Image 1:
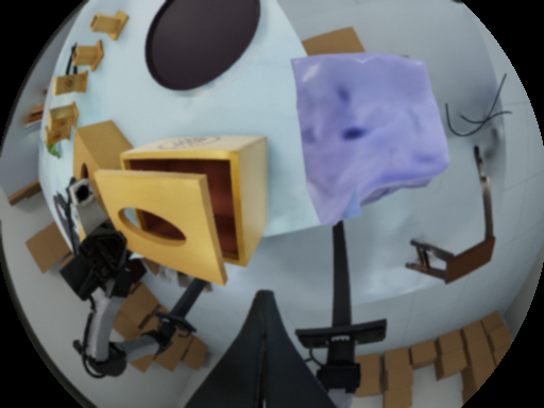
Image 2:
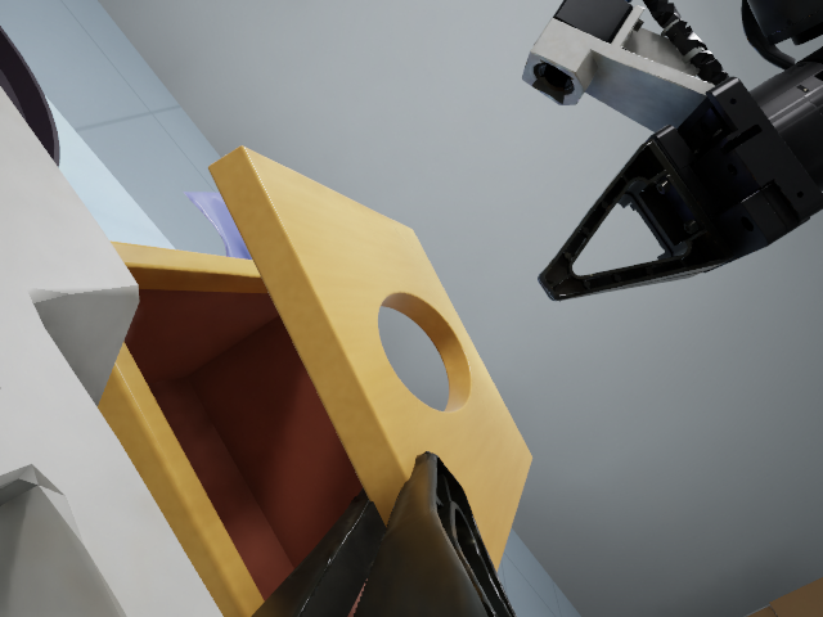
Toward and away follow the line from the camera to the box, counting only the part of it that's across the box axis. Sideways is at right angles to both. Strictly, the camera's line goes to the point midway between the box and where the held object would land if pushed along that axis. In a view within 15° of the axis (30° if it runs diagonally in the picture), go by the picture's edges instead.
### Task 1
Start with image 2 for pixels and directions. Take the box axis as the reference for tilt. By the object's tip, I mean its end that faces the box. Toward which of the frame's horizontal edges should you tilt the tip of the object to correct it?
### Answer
Toward the bottom edge
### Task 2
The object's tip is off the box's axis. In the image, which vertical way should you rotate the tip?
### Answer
Down
